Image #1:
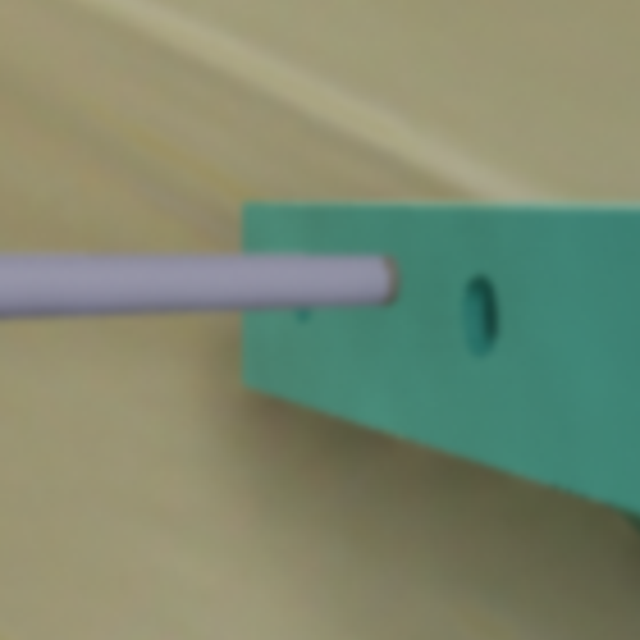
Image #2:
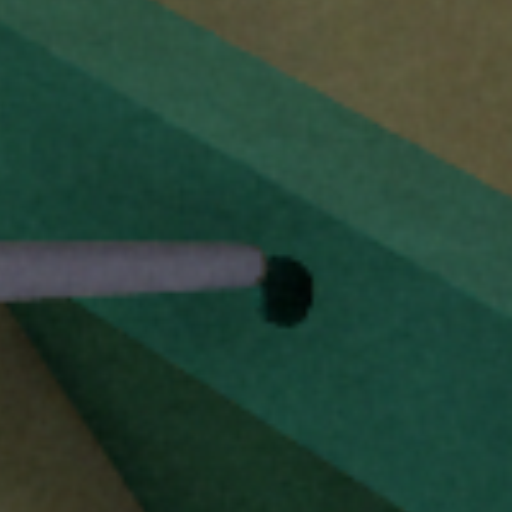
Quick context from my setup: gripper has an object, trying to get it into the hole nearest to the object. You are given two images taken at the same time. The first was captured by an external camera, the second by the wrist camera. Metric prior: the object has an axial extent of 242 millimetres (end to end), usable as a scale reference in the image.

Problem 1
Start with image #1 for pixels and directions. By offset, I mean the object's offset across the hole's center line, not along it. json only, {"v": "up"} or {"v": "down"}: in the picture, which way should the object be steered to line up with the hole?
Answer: {"v": "down"}
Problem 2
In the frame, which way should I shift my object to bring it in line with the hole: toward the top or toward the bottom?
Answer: bottom
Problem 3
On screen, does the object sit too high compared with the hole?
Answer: Yes
